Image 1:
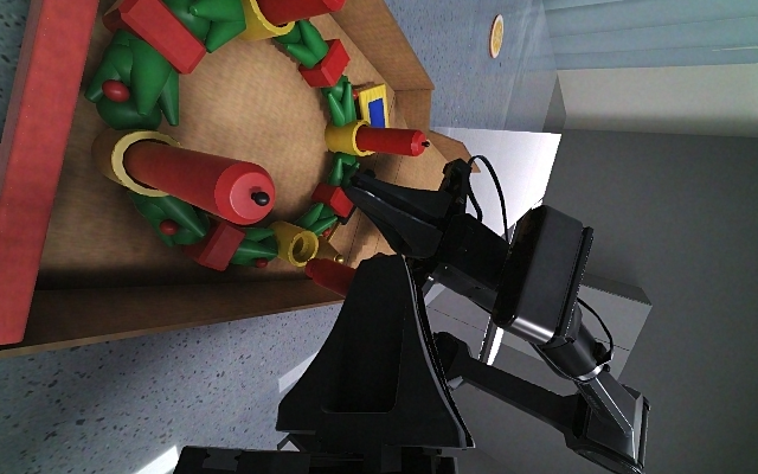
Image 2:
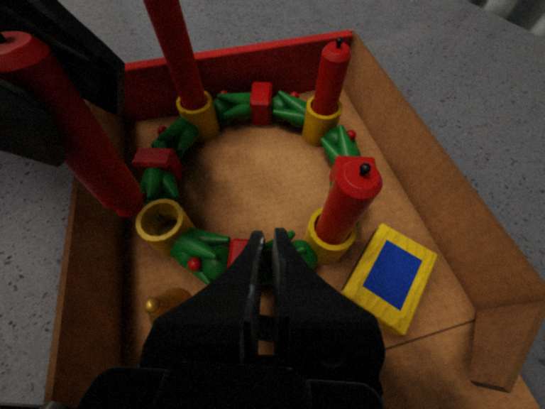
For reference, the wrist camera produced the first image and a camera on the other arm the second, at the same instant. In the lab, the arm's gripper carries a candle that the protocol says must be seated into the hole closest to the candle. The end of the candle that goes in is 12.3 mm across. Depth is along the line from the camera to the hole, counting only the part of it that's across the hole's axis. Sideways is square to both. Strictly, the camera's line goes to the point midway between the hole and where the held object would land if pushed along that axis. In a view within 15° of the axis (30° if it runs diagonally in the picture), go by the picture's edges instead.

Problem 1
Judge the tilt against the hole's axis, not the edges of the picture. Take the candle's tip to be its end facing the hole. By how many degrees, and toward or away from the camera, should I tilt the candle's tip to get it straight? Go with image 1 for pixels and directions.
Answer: 6 degrees, toward the camera.
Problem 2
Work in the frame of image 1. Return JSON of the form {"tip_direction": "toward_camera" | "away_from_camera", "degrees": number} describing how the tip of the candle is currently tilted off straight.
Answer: {"tip_direction": "away_from_camera", "degrees": 6}
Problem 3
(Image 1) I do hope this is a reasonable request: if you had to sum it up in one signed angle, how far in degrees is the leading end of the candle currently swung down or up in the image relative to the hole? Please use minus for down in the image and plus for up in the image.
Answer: -2°
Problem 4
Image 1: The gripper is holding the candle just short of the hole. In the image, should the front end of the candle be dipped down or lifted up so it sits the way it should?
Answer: up
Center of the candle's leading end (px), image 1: [312, 266]
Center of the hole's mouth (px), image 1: [304, 248]
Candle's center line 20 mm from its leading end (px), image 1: [334, 276]
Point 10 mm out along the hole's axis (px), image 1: [315, 253]
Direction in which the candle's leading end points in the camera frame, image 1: [-0.77, -0.20, 0.60]
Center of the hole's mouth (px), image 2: [159, 218]
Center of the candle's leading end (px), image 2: [131, 207]
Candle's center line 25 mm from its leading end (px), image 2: [103, 171]
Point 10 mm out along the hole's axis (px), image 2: [151, 209]
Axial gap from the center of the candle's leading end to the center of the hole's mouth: 13 mm
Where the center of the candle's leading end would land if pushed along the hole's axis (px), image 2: [143, 218]
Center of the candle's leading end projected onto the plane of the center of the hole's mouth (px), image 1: [298, 260]
